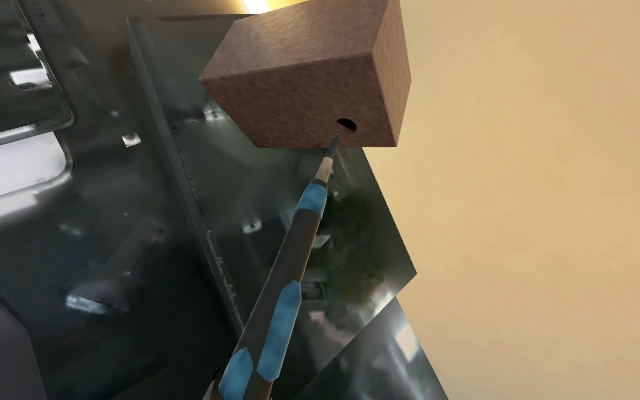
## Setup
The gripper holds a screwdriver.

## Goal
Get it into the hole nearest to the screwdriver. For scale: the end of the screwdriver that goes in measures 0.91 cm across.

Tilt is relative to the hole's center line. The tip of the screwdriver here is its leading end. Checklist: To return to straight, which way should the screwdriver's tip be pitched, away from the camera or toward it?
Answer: The tip should be pitched 5.7° toward the camera.
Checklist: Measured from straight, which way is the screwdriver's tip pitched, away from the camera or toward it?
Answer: The tip is pitched 5.7° away from the camera.
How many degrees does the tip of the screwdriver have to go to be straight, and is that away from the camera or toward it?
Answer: 5.7°, toward the camera
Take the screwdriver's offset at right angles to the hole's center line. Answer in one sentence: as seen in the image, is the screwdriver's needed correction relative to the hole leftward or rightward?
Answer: Its needed correction is rightward.
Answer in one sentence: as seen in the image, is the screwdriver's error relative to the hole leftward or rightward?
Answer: Its error is leftward.
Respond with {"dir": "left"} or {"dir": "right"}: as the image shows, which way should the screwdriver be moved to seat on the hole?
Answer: {"dir": "right"}
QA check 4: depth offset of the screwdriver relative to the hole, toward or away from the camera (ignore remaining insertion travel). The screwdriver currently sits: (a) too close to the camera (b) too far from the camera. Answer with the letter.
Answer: a
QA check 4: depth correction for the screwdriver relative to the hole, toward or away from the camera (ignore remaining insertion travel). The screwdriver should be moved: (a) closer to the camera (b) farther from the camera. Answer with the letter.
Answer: b
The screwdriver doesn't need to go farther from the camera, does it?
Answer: Yes, it does.
